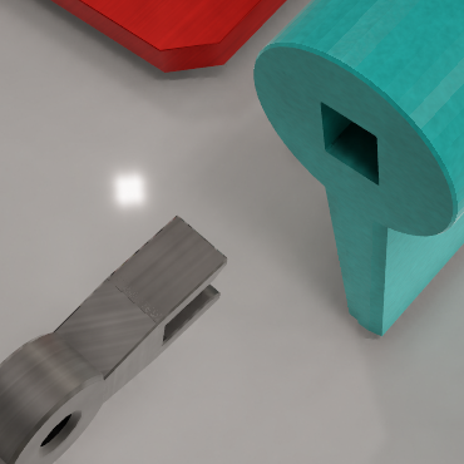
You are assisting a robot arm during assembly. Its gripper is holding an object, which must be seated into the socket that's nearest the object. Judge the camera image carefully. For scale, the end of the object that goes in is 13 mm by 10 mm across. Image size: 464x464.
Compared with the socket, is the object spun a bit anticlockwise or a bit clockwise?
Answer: clockwise

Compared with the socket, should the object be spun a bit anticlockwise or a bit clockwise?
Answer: anticlockwise

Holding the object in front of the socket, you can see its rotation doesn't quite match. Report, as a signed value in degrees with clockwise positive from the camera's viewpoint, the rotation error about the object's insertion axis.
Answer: +10 degrees

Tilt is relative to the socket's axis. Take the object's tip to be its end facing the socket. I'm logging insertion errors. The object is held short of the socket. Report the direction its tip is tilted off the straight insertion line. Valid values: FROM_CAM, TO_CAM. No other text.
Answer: FROM_CAM

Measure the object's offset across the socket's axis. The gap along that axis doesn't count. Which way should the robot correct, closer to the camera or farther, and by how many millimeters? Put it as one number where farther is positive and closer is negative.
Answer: +7 mm

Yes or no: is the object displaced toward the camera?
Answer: Yes

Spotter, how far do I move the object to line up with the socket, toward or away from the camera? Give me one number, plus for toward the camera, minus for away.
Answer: -7 mm

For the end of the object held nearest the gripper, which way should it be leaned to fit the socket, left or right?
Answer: right

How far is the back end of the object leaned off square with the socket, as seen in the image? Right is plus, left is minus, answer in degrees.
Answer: -3°

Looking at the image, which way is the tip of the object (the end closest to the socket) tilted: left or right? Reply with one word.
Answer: right

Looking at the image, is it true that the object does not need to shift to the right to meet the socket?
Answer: No
